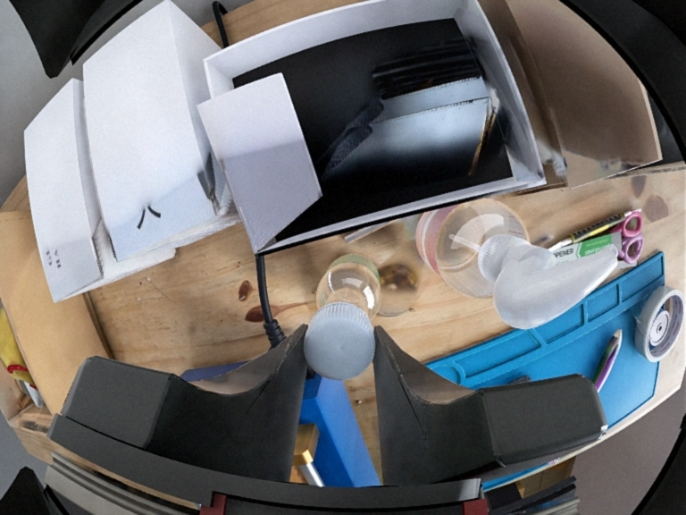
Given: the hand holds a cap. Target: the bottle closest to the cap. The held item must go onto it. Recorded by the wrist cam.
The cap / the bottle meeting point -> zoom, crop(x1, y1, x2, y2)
crop(270, 250, 390, 370)
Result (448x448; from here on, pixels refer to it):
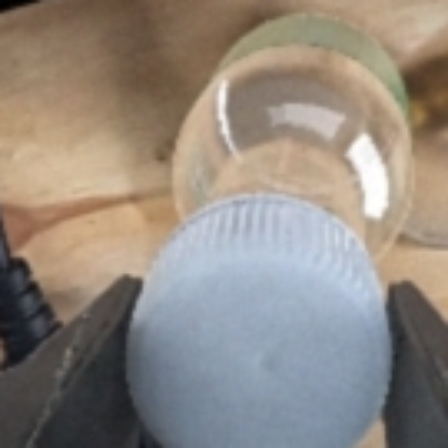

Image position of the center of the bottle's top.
[273, 258]

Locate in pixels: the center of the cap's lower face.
[263, 307]

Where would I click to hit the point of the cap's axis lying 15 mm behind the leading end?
[259, 347]

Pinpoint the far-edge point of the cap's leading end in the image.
[240, 413]

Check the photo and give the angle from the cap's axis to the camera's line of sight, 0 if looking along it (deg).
19

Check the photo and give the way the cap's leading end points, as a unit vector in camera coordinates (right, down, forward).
[0.02, -0.09, 1.00]

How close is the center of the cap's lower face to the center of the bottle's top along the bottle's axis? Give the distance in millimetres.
18.0 mm

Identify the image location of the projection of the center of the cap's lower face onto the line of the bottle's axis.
[262, 307]

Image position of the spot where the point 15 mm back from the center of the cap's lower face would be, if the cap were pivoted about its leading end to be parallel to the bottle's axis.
[252, 357]

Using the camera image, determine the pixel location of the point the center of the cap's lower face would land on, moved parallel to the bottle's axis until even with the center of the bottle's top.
[273, 259]

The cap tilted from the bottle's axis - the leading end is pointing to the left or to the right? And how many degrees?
2° left

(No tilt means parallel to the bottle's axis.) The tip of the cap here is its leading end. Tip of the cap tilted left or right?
Left

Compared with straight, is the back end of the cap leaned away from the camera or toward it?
Toward the camera

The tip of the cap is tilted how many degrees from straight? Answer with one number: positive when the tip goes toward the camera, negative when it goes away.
-5°

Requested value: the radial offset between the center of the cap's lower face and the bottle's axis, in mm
0.1

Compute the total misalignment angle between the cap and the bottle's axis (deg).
6
